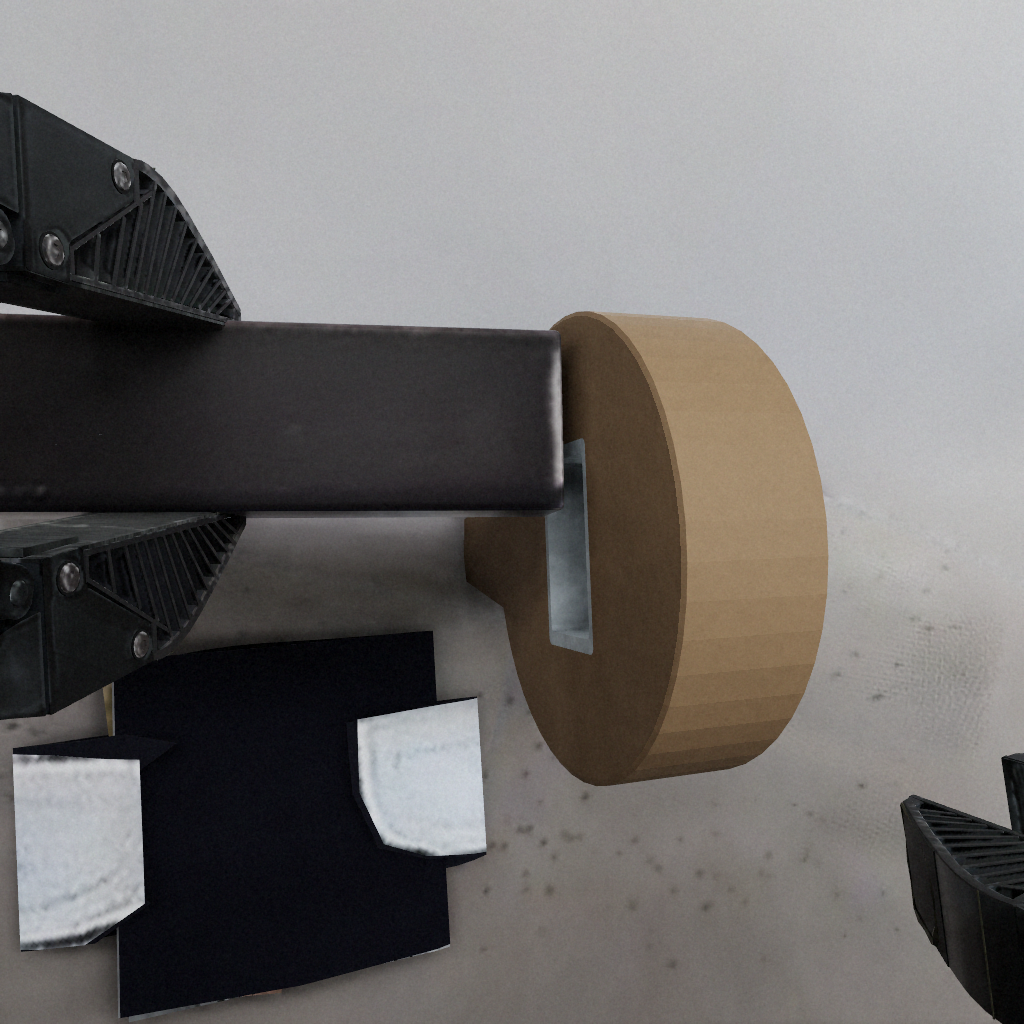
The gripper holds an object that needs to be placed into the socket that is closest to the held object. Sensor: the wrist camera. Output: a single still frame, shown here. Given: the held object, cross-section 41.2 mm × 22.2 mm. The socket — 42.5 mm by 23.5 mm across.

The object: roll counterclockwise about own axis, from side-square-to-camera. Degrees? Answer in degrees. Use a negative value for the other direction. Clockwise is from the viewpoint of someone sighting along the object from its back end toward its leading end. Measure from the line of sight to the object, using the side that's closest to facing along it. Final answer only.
10
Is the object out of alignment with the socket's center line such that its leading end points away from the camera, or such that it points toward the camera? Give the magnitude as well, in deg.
toward, 10 deg
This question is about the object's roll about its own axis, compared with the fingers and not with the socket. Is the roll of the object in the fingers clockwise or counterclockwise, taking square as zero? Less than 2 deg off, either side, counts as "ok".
counterclockwise
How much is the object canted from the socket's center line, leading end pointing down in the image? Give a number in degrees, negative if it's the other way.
1
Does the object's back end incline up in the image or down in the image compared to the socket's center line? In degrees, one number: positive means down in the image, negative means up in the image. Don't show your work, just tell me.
-1
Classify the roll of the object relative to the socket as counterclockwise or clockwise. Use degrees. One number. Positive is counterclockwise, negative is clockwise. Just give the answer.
2
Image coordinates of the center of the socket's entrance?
(566, 546)
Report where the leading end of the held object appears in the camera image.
(553, 427)
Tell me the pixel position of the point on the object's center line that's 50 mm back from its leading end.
(339, 424)
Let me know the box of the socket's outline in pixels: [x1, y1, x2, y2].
[545, 452, 589, 639]
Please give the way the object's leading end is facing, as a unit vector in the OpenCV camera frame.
[0.99, 0.00, 0.15]
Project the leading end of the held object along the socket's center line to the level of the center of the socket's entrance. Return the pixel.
(565, 427)
